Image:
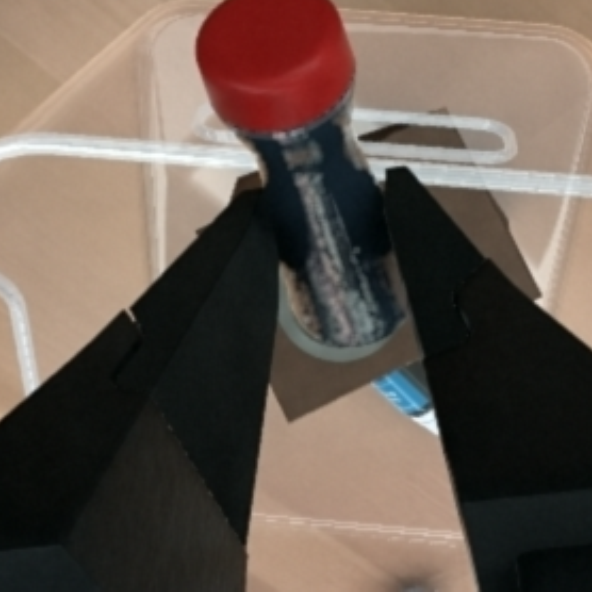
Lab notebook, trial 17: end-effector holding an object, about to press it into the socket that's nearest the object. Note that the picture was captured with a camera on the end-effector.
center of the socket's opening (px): [340, 294]
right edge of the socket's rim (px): [393, 294]
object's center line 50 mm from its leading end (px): [289, 100]

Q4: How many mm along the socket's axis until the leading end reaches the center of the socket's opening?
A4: Hard to tell when looking along the axis: probably 66 to 90 mm. A side view would settle it.
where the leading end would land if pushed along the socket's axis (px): [358, 285]

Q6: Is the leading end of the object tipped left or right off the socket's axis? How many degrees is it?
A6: right, 9°

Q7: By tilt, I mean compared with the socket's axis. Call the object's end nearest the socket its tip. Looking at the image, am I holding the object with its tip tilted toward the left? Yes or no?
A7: No

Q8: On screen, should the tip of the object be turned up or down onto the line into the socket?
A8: up

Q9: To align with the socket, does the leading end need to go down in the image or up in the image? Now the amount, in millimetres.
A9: down, 2.4 mm
